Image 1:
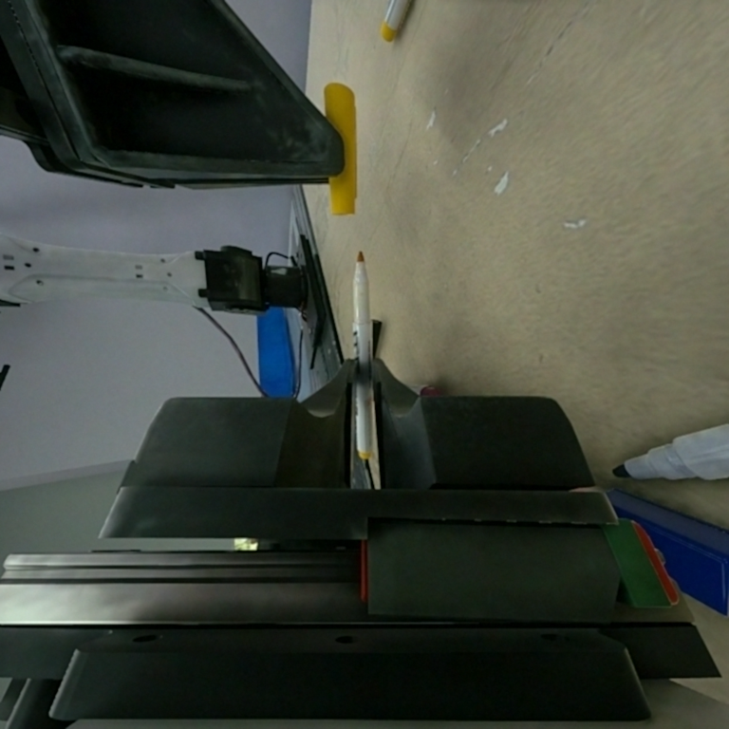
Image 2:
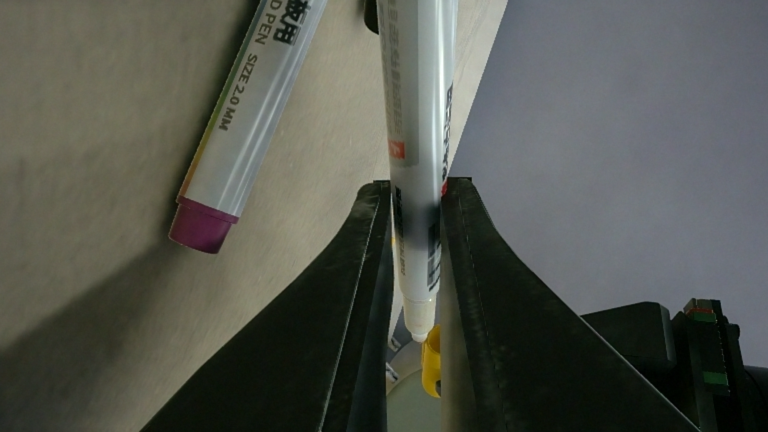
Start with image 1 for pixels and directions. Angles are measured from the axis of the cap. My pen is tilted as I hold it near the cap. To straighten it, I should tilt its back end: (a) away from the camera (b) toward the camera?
b

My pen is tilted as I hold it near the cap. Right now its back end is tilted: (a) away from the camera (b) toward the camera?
a

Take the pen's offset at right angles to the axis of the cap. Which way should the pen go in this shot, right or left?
It should go left.

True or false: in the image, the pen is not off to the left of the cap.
True

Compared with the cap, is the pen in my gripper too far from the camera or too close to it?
It's too close to the camera.

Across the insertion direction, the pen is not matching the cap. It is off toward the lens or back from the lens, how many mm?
Toward the lens, 7.0 mm.

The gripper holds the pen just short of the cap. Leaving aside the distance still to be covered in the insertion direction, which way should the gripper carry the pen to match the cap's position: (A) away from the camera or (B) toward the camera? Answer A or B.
A
